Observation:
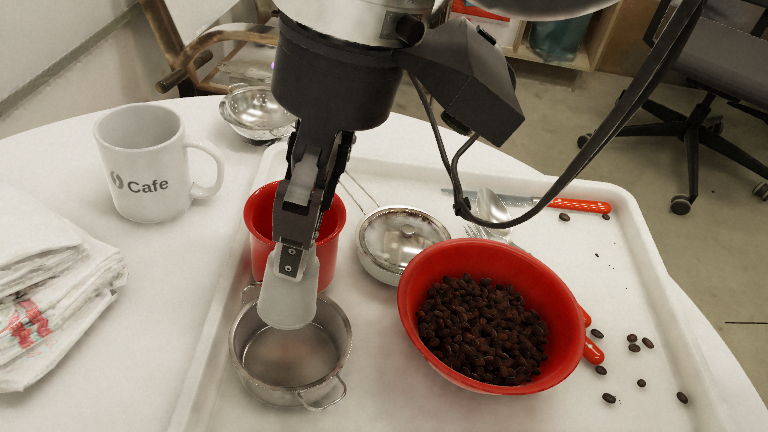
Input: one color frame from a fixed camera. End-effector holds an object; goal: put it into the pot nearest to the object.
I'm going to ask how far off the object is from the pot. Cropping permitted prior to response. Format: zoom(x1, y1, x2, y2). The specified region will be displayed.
zoom(190, 190, 430, 430)
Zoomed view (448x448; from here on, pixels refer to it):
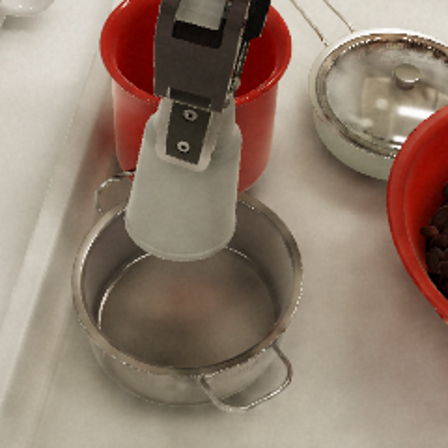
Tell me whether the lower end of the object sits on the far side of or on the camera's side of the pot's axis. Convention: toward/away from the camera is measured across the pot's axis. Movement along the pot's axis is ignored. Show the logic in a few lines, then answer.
Bottom at [180, 221], pot at [189, 271]
Gap along the axis ≈ 17.0 mm
Pushed straight in, it lands at [180, 244]
Its miss has a component of 27.2 px away from the camera
Scale that way ≈ 1.93 px/mm
Offset = 27.2 / 1.93 = 14.1 mm
=> Far side
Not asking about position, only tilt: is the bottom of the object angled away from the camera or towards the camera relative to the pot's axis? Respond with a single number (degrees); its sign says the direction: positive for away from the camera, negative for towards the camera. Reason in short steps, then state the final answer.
If it were straight, the object would be seen about 36° from end-on
It's seen about 45° from end-on
Its top leans 45 - 36 = 9° away from the camera, so its bottom points towards the camera
=> -9
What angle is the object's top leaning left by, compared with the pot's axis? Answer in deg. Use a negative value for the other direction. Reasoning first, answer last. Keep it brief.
Bottom at [180, 221]
20 mm back along its center line: [185, 187]
If it were straight, that would be at [180, 192]
The difference has a component of 4.9 px right
At about 2.43 px/mm, that's 4.9 / 2.43 = 2.0 mm
Its top leans asin(2.0 / 20) = 6° that way, so its bottom points left
=> -6
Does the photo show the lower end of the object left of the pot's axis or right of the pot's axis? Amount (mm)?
Left, 4.2 mm
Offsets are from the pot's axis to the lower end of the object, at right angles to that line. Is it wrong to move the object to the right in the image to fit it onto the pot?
No
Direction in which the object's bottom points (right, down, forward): [-0.21, 0.81, 0.55]
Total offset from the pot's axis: 14.7 mm
